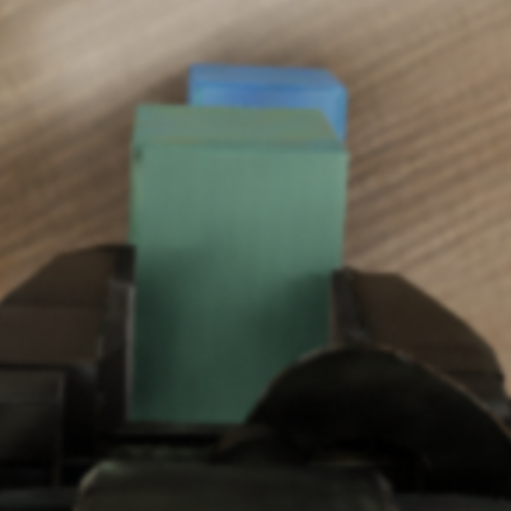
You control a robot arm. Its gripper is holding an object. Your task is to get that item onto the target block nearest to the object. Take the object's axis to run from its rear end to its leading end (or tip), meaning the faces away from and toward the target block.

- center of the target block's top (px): [261, 243]
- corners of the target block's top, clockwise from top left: [191, 79], [348, 87], [327, 400], [175, 396]
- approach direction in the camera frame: [-0.08, -0.12, 0.99]
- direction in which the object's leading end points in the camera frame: [-0.09, -0.16, 0.98]
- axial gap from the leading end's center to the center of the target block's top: 28 mm
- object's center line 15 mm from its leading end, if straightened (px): [223, 318]
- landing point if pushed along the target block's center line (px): [219, 242]
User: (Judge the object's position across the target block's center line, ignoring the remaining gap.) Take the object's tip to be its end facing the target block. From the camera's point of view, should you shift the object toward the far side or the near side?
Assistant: The far side
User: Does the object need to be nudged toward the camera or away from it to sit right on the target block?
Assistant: Away from it
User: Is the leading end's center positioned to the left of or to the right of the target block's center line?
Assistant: left
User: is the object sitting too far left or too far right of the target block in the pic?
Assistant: too far left
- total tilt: 2°
